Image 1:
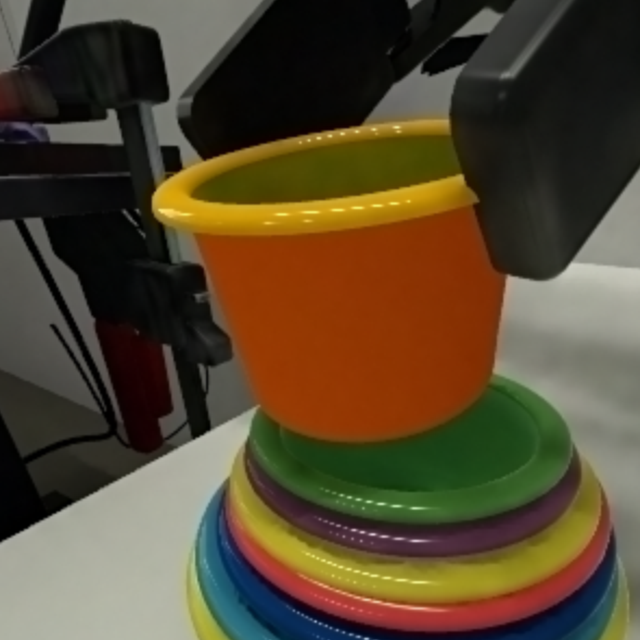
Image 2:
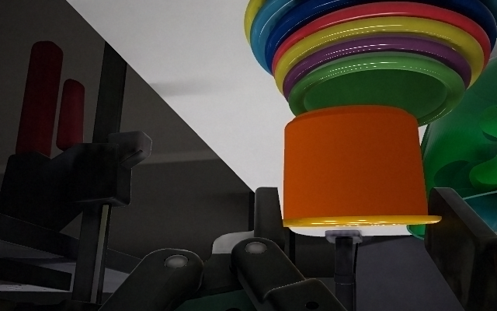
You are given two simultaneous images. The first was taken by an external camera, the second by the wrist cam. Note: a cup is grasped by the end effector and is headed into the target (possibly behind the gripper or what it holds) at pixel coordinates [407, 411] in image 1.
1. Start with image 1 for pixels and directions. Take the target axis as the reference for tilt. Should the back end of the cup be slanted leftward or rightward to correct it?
It should be slanted rightward.
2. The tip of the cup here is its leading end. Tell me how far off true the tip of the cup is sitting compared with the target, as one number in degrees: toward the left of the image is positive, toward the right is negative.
-6°
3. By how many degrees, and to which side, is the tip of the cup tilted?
6° to the right
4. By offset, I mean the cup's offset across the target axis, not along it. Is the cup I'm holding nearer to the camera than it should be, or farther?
It's farther than it should be.
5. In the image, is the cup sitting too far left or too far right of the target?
Left
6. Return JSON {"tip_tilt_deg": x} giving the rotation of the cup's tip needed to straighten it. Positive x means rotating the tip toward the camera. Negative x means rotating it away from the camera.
{"tip_tilt_deg": 10}
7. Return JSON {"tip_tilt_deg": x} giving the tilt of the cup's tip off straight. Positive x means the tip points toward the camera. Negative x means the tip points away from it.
{"tip_tilt_deg": -10}
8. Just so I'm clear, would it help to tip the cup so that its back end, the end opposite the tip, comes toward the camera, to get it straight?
No
